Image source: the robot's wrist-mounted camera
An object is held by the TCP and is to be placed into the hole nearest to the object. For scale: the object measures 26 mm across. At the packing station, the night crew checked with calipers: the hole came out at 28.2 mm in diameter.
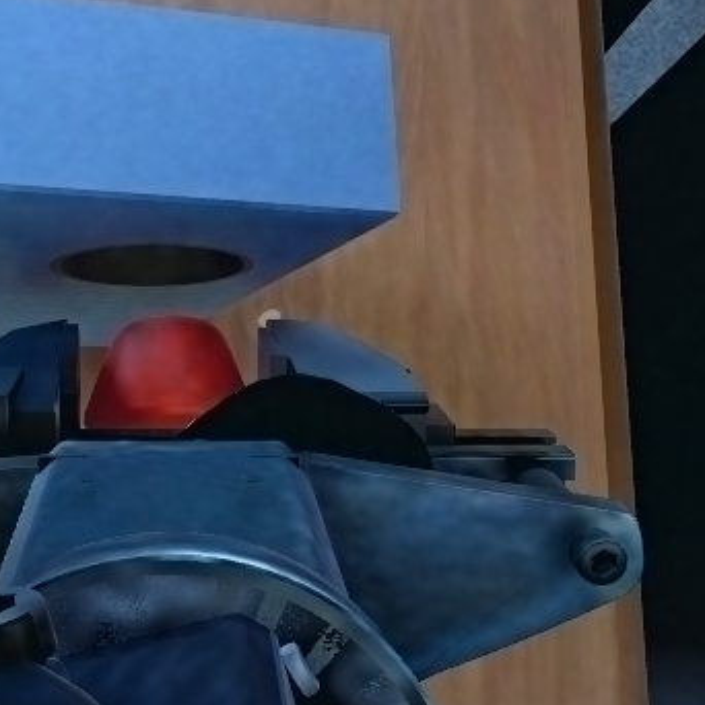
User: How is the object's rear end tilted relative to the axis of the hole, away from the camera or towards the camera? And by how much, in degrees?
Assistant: Towards, 5°
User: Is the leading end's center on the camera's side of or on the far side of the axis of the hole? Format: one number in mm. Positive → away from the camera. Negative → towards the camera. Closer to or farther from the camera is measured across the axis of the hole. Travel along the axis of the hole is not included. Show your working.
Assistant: Leading end at (169, 321), hole at (151, 267)
Gap along the axis ≈ 6.9 mm
Pushed straight in, it lands at (168, 277)
Its miss has a component of 10.5 px away from the camera
Scale that way ≈ 1.36 px/mm
Offset = 10.5 / 1.36 = 7.7 mm
So: 7.7
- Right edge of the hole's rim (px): (245, 266)
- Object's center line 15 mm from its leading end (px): (169, 417)
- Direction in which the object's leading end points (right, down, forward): [-0.01, -0.94, 0.34]
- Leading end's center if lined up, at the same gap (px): (151, 312)
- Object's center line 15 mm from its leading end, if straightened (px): (170, 418)
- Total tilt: 5°
